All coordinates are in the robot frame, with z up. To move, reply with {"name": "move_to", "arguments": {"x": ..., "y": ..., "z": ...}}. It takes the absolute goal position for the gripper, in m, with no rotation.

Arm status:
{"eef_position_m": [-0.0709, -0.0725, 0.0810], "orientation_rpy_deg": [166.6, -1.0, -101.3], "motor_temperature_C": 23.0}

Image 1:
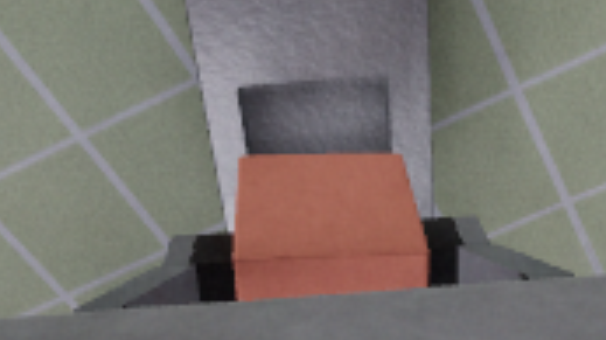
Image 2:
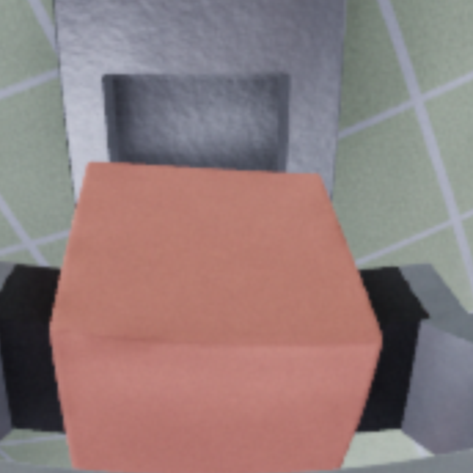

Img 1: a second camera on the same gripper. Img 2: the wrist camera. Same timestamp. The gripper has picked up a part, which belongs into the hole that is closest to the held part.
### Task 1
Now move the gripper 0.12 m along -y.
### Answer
{"name": "move_to", "arguments": {"x": -0.0709, "y": -0.1925, "z": 0.0810}}
